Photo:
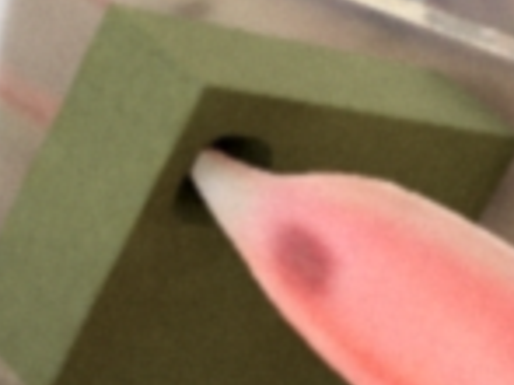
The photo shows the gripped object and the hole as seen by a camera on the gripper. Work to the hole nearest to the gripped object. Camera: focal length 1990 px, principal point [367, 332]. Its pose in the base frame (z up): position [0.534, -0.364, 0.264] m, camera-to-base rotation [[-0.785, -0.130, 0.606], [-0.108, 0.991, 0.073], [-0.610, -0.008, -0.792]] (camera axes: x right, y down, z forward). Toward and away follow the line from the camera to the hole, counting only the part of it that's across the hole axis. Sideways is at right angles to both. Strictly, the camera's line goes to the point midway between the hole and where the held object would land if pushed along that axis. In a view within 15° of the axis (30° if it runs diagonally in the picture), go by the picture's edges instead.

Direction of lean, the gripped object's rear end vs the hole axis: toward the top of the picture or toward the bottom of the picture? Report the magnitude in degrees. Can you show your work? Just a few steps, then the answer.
Leading end at [205, 165]
30 mm back along its center line: [371, 291]
If it were straight, that would be at [365, 307]
The difference has a component of 16.3 px toward the top of the picture
At about 8.86 px/mm, that's 16.3 / 8.86 = 1.8 mm
Its rear end leans asin(1.8 / 30) = 3° that way, so its leading end points toward the bottom of the picture
So: 3 deg up

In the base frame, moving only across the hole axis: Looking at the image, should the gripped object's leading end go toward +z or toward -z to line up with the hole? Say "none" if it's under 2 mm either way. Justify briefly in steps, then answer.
Move toward the bottom of the picture ≈ 0.0 mm, along [0.43, 0.81, 0.39]
Move away from the viewer ≈ 6.6 mm, along [0.18, 0.35, -0.92]
z: 0.0 × 0.39 + 6.6 × -0.92 = -6.1 mm
So: -z

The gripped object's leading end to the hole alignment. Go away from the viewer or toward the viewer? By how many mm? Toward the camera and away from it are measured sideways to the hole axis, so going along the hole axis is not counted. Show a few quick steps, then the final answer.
Leading end at [205, 165], hole at [223, 181]
Gap along the axis ≈ 1.2 mm
Pushed straight in, it lands at [199, 160]
Its miss has a component of 32.1 px toward the viewer
Scale that way ≈ 4.89 px/mm
Offset = 32.1 / 4.89 = 6.6 mm
So: 6.6 mm away

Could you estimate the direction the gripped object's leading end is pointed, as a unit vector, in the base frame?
[0.92, -0.40, -0.01]

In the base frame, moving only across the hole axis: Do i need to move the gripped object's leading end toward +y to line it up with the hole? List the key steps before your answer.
Move toward the bottom of the picture ≈ 0.0 mm, along [0.43, 0.81, 0.39]
Move away from the viewer ≈ 6.6 mm, along [0.18, 0.35, -0.92]
y: 0.0 × 0.81 + 6.6 × 0.35 = 2.3 mm
So: yes

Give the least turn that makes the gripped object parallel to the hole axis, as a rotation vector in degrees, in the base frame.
[0, -1, -4]

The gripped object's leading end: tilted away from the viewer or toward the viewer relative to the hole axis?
away

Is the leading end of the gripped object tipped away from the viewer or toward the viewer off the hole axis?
away
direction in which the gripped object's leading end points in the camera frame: [-0.67, -0.52, 0.54]
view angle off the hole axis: 54 deg
